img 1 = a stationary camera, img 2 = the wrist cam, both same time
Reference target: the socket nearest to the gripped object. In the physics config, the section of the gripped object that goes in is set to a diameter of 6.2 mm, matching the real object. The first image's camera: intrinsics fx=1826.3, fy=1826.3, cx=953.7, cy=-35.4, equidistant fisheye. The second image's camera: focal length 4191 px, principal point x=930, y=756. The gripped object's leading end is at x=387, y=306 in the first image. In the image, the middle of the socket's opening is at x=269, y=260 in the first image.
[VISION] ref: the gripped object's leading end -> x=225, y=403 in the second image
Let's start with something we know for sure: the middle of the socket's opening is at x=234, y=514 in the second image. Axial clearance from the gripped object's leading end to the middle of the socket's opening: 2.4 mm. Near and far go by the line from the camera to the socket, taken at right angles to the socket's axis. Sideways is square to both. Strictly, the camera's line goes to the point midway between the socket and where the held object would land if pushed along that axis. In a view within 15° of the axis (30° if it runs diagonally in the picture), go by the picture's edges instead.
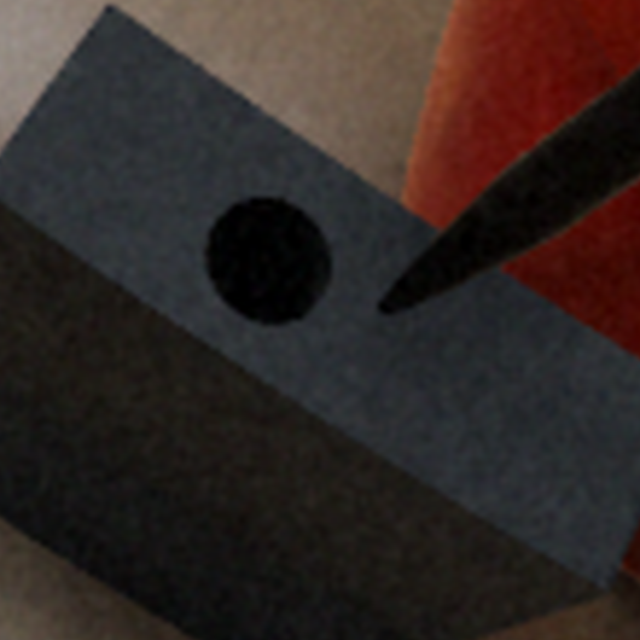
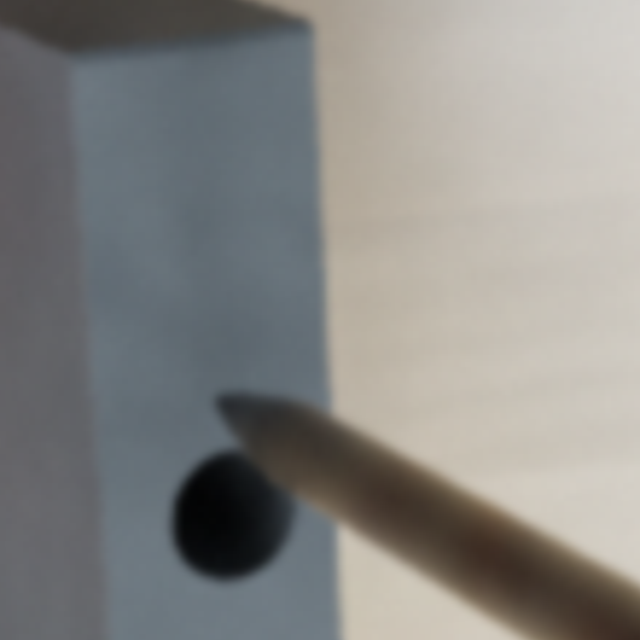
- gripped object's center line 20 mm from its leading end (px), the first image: x=525, y=207
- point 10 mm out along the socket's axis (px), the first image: x=298, y=222
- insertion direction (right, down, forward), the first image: [-0.54, 0.42, 0.73]
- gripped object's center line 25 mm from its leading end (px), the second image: x=308, y=451
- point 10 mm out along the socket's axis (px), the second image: x=295, y=550
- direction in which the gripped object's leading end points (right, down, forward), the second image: [-0.38, -0.21, 0.90]
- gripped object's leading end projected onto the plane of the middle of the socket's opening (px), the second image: x=211, y=395
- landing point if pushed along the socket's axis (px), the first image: x=378, y=314

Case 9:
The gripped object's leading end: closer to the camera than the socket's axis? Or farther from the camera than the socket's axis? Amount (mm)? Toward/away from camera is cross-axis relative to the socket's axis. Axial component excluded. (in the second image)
7 mm closer

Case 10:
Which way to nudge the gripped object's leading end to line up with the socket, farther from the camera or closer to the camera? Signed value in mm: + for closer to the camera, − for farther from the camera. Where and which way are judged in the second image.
-7

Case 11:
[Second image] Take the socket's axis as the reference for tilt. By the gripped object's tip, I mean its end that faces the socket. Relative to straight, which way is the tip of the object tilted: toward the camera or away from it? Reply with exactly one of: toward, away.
away

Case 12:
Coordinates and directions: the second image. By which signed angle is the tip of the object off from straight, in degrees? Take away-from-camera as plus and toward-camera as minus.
+15°

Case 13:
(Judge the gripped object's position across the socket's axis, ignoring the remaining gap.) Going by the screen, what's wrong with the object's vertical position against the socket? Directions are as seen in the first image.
It's low

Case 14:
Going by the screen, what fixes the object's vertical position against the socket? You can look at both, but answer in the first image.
Bring it higher
